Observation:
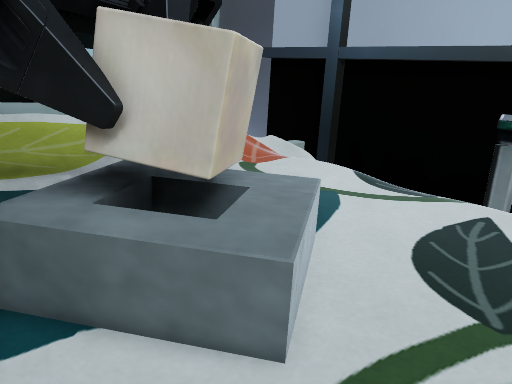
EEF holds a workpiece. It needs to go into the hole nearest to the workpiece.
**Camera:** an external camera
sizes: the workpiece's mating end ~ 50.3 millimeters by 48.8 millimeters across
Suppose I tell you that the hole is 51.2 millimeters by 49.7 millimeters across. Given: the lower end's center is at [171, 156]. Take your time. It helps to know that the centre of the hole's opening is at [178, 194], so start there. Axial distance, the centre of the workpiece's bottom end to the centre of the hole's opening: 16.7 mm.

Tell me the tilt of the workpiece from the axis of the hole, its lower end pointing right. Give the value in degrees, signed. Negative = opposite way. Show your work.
Lower end at [171, 156]
50 mm back along its center line: [189, 30]
If it were straight, that would be at [172, 28]
The difference has a component of 17.1 px right
At about 2.65 px/mm, that's 17.1 / 2.65 = 6.5 mm
Its top leans asin(6.5 / 50) = 7° that way, so its lower end points left
So: -7

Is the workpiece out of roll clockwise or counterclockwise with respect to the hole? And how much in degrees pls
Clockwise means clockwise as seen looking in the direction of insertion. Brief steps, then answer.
Across its lower end, its midline runs from [116, 143] to [228, 169]
Matched to the hole, that would run from [117, 143] to [228, 169]
So it's rolled about 1° counterclockwise
So: counterclockwise, 1°

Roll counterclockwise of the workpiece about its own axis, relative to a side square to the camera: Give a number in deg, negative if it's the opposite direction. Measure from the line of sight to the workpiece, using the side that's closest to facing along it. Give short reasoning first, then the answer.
Across its lower end, its midline runs from [116, 143] to [228, 169]
Square to the camera, that would run from [109, 146] to [230, 165]
So it's rolled about 20° clockwise
So: -20

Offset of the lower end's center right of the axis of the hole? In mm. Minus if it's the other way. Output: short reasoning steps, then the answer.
Lower end at [171, 156], hole at [178, 194]
Gap along the axis ≈ 16.7 mm
Pushed straight in, it lands at [171, 194]
Its miss has a component of 7.5 px left
Scale that way ≈ 2.38 px/mm
Offset = 7.5 / 2.38 = 3.2 mm
So: -3.2
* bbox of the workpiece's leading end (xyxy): [83, 137, 242, 181]
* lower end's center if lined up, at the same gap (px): [179, 156]
